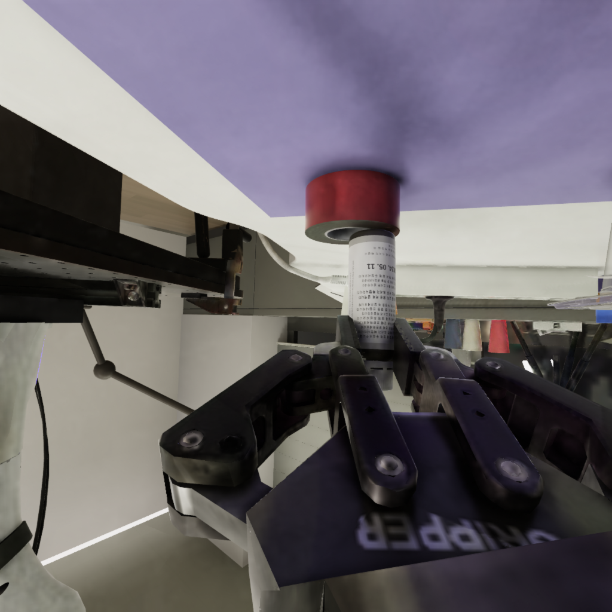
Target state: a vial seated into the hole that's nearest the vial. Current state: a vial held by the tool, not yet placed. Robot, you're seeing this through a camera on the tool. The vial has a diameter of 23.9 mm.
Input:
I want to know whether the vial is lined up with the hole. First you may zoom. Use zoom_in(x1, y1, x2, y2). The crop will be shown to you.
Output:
zoom_in(250, 160, 510, 420)
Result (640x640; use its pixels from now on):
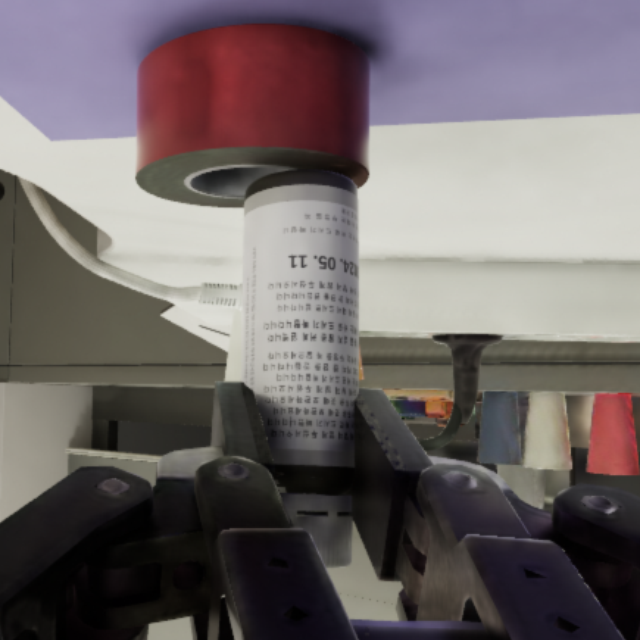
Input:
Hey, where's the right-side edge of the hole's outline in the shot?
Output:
(311, 182)
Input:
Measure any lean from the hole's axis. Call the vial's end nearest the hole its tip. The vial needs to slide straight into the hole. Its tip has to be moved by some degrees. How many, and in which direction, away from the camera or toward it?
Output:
6 degrees, toward the camera.
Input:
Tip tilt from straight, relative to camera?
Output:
6° away from the camera.
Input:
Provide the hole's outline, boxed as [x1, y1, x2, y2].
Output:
[190, 166, 310, 197]
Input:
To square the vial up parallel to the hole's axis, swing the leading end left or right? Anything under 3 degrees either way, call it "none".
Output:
none
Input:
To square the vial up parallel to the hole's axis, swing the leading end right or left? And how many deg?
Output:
0 degrees
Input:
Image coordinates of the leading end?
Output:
(300, 187)
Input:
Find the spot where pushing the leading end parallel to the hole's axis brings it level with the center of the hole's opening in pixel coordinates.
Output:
(300, 173)
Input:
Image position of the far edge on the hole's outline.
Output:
(251, 197)
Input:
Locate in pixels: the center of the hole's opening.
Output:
(250, 183)
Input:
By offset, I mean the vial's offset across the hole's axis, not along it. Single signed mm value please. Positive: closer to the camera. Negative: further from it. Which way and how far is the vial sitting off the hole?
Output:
7.8
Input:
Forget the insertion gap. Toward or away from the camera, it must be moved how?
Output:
Away from the camera
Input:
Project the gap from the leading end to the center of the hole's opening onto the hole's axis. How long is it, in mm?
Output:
3.1 mm
